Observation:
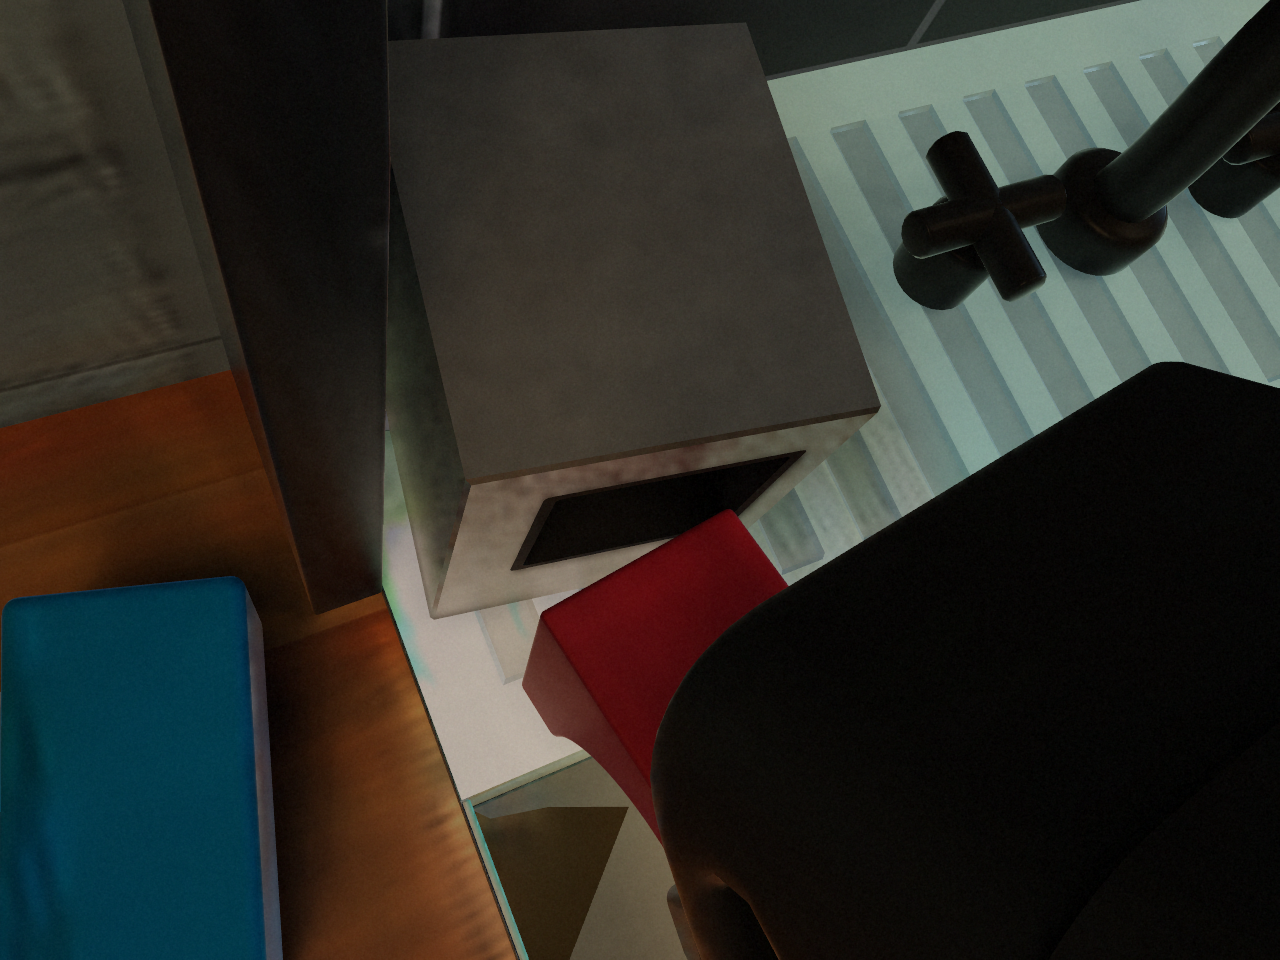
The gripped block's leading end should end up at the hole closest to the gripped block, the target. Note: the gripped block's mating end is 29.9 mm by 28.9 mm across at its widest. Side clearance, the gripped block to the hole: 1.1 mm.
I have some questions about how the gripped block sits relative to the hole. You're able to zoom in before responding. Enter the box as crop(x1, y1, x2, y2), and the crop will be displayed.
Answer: crop(400, 390, 930, 920)
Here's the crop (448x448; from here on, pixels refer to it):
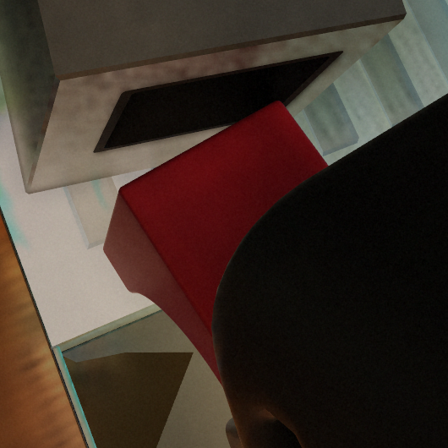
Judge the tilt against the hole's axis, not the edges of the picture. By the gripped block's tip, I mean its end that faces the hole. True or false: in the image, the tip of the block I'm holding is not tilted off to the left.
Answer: False
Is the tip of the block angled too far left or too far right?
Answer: Too far left
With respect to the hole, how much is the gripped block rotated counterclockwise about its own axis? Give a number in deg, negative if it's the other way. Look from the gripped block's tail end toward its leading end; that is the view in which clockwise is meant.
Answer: -1
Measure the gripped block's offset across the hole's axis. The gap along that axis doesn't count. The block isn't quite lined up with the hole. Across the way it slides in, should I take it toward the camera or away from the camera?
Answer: toward
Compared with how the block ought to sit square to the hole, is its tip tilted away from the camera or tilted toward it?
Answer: Away from the camera
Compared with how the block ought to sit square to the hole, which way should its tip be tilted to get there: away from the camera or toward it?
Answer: Toward it
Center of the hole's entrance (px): [210, 105]
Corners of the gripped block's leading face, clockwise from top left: [116, 186], [279, 96], [240, 166], [100, 248]
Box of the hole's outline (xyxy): [103, 55, 331, 149]
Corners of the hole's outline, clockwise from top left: [132, 93], [331, 55], [270, 114], [103, 149]
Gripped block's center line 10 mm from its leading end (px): [220, 226]
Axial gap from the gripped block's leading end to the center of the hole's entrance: 10 mm
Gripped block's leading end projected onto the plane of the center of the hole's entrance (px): [170, 118]
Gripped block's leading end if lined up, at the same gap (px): [226, 163]
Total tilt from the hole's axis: 19°
